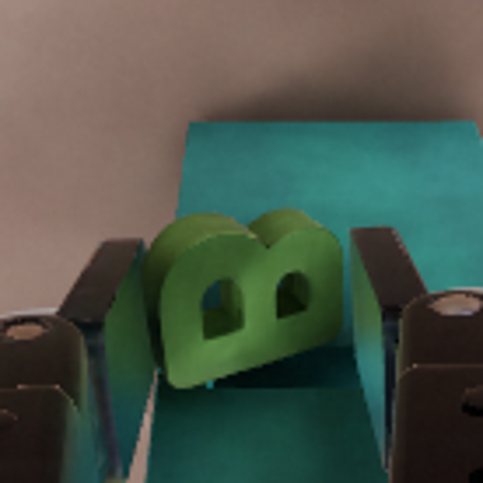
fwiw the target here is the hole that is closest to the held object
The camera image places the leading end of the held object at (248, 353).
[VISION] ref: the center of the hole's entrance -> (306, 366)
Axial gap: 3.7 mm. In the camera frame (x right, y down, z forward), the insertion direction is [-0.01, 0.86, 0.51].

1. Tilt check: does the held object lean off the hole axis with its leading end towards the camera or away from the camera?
towards
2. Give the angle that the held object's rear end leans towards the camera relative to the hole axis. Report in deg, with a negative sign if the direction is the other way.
-14.9
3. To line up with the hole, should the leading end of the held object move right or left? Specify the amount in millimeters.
9 mm right
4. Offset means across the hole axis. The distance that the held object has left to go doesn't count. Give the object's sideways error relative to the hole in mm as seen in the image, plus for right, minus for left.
-9 mm
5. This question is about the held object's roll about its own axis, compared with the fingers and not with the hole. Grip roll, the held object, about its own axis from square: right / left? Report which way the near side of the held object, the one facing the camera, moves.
right
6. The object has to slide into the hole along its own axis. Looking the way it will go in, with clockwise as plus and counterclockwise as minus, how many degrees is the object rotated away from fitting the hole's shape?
-28.4°
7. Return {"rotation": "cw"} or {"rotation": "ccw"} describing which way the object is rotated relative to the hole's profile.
{"rotation": "ccw"}
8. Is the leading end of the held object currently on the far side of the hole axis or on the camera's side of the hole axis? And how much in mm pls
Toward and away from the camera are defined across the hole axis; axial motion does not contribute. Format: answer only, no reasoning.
0 mm
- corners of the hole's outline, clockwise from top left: (209, 345), (401, 343), (407, 385), (206, 387)
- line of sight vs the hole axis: 39.0°
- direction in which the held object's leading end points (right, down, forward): [0.01, 0.96, 0.27]
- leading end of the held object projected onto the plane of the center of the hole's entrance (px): (249, 367)
